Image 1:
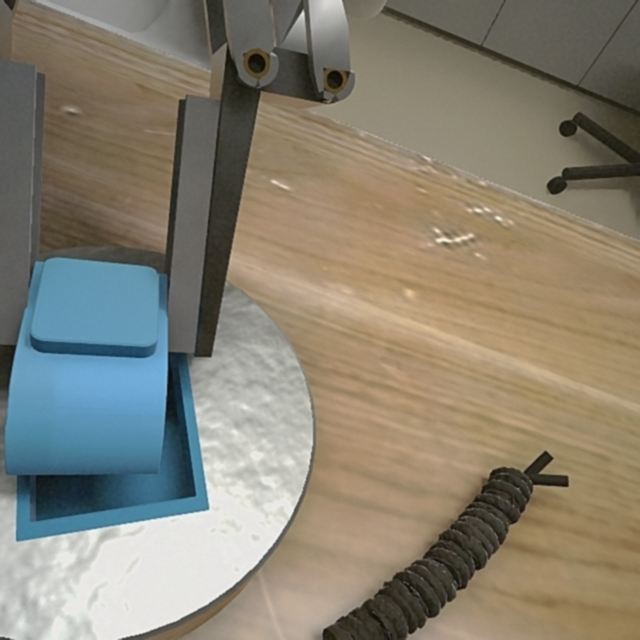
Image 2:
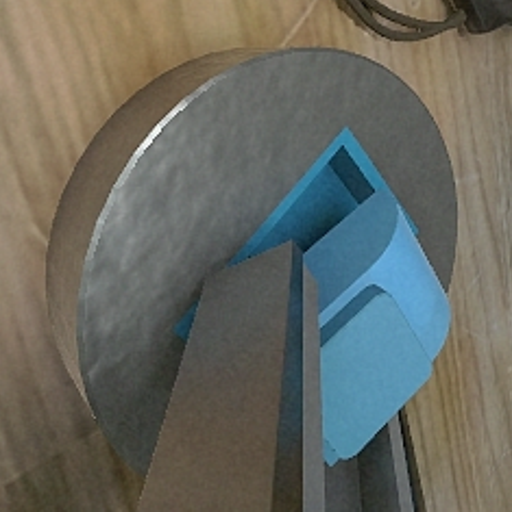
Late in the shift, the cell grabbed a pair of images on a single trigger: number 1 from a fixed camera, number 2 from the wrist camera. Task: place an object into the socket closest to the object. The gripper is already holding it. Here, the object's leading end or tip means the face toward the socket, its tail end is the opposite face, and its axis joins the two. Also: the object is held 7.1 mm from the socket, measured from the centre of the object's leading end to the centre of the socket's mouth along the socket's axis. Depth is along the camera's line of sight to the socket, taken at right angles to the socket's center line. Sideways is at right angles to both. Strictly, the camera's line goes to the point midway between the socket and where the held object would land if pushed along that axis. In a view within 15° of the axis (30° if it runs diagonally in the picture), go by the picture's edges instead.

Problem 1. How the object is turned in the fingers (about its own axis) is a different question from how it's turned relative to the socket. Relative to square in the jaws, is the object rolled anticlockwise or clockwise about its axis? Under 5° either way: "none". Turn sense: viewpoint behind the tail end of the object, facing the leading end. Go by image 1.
none
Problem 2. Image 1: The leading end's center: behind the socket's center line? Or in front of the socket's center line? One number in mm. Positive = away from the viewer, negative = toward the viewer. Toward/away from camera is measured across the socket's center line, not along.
2
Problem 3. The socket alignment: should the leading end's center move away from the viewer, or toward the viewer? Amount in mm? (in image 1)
Toward, 2 mm
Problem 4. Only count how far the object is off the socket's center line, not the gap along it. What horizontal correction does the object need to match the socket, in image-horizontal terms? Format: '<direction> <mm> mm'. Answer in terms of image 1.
right 4 mm
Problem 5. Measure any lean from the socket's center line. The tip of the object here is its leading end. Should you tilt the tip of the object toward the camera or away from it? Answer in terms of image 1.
away
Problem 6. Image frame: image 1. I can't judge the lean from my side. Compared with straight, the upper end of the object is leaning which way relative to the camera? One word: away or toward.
away
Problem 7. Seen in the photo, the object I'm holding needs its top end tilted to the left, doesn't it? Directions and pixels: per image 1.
Yes
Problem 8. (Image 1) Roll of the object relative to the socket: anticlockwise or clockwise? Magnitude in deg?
Clockwise, 7°
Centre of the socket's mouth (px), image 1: [110, 407]
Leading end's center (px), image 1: [93, 388]
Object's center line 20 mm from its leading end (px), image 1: [96, 335]
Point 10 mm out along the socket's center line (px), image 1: [109, 388]
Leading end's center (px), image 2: [335, 297]
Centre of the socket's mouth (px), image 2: [315, 272]
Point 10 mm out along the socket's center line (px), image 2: [341, 286]
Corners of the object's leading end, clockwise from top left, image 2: [220, 324], [380, 186], [429, 276], [290, 410]
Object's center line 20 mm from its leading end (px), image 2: [384, 340]
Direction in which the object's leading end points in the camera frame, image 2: [-0.48, -0.16, 0.86]
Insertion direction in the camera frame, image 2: [-0.60, -0.10, 0.79]
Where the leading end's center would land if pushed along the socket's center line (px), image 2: [317, 287]
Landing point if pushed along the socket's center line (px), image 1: [94, 401]
